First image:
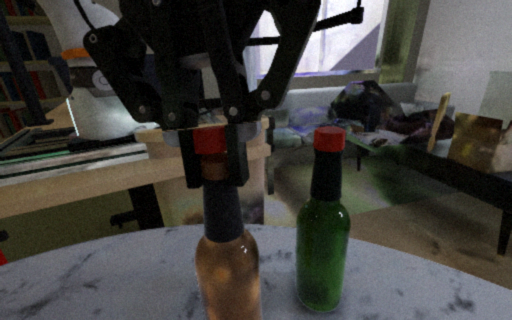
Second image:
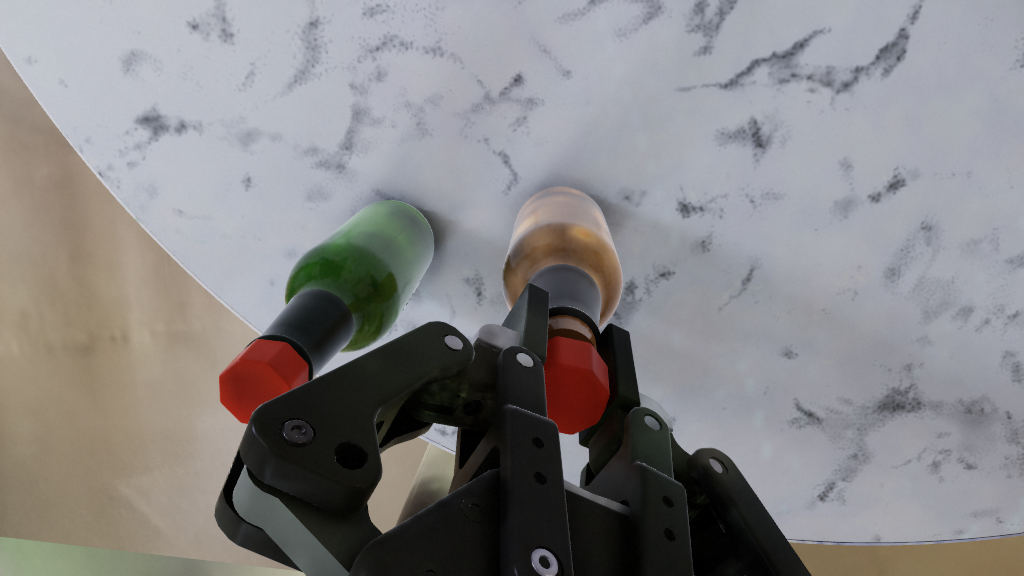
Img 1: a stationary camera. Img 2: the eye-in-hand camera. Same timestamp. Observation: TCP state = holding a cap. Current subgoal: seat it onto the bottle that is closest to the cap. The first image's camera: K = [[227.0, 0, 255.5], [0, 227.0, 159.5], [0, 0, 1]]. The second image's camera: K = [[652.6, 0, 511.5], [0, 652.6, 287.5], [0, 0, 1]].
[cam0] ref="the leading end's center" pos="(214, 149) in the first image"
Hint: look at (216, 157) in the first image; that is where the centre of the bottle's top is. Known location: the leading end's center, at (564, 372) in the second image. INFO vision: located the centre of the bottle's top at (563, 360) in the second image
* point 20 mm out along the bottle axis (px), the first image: (212, 126)
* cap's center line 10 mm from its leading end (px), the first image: (212, 134)
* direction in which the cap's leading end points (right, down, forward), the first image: [0.10, 0.96, 0.25]
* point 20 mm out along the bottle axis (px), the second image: (564, 392)
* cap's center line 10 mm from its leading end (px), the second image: (565, 393)
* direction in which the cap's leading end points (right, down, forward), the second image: [0.05, -0.45, 0.89]
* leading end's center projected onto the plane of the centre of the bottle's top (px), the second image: (564, 365)
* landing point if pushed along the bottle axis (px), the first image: (215, 156)

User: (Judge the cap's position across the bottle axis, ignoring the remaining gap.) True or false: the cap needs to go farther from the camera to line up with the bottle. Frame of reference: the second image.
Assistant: False

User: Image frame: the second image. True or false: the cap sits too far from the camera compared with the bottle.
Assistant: True

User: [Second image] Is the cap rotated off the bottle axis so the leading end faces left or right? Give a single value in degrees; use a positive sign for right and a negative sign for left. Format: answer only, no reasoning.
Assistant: 0

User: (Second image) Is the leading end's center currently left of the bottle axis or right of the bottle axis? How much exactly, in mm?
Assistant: right, 0.1 mm

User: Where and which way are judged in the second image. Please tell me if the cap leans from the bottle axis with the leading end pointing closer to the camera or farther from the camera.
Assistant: closer

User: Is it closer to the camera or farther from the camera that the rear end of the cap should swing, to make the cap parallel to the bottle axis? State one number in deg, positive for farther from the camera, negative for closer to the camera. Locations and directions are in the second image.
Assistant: -8

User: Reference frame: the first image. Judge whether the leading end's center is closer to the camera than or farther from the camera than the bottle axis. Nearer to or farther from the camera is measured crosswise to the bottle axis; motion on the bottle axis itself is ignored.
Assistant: farther
